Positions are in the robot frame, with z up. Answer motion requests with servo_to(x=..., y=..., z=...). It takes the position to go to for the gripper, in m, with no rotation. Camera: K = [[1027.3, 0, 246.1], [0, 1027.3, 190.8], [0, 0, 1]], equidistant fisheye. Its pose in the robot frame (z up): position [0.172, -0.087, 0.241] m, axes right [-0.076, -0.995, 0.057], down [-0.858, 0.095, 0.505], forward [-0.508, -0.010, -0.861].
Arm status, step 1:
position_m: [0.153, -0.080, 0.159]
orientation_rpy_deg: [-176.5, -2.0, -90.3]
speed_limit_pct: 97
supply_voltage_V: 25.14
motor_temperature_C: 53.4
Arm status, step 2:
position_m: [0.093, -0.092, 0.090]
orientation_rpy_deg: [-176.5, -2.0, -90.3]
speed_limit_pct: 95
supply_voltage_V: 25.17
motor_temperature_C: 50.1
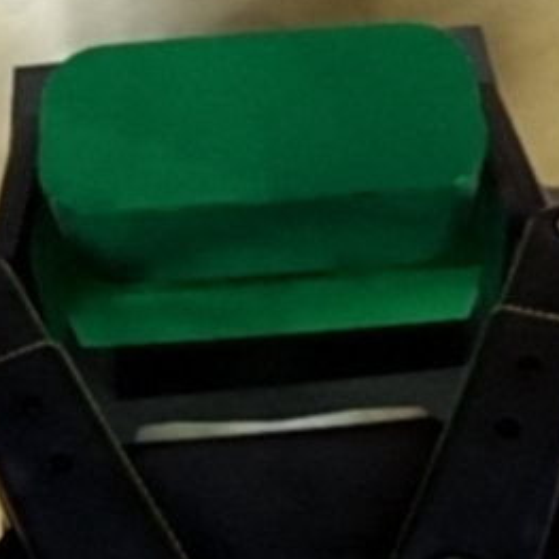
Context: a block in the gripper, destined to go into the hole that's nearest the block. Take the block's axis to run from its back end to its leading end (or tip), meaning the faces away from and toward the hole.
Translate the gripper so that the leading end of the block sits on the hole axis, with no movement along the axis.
servo_to(x=0.092, y=-0.095, z=0.091)
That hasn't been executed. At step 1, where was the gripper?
[0.153, -0.080, 0.159]
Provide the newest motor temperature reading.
50.1 C
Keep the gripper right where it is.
servo_to(x=0.093, y=-0.092, z=0.090)
